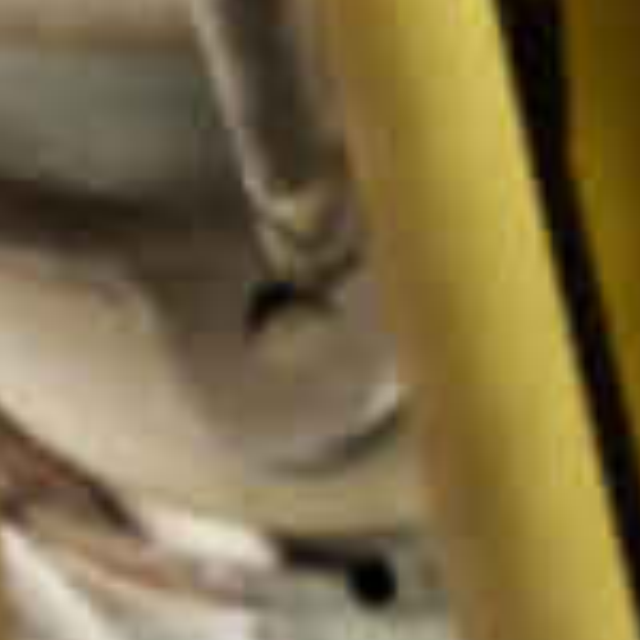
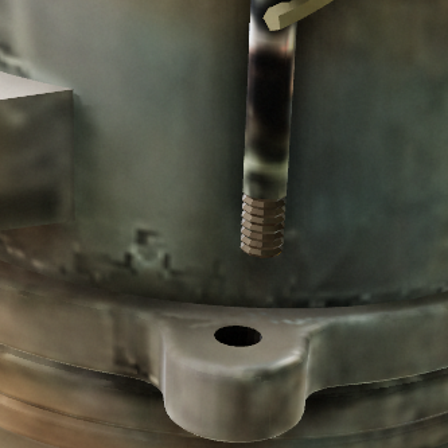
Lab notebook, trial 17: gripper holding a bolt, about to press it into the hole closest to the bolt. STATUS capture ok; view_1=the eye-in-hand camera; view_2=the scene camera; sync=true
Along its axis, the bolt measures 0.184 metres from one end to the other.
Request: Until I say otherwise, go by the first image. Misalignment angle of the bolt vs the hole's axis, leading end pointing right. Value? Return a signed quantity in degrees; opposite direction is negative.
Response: 0
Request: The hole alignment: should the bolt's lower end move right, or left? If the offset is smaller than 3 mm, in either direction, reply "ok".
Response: ok
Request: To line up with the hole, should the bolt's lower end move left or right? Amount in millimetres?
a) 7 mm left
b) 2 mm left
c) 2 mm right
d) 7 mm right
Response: b
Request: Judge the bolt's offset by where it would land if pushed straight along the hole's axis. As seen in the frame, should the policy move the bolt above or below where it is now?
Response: Below
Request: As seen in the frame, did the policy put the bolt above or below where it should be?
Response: Above
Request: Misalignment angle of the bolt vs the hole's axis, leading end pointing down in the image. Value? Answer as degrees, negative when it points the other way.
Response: 1
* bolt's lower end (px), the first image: (315, 256)
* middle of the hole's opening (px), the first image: (290, 320)
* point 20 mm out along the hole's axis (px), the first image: (272, 264)
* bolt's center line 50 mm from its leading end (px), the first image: (263, 55)
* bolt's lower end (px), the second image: (261, 251)
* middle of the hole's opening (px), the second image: (238, 336)
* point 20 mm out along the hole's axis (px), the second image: (244, 184)
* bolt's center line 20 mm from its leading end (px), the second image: (269, 89)
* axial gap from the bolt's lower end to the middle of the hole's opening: 11 mm
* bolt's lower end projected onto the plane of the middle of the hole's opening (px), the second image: (257, 329)
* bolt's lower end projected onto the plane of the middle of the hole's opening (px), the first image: (323, 286)
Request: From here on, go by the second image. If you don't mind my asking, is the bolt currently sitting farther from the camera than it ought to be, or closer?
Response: farther
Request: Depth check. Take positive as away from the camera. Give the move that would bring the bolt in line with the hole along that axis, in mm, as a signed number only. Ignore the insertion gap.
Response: -2
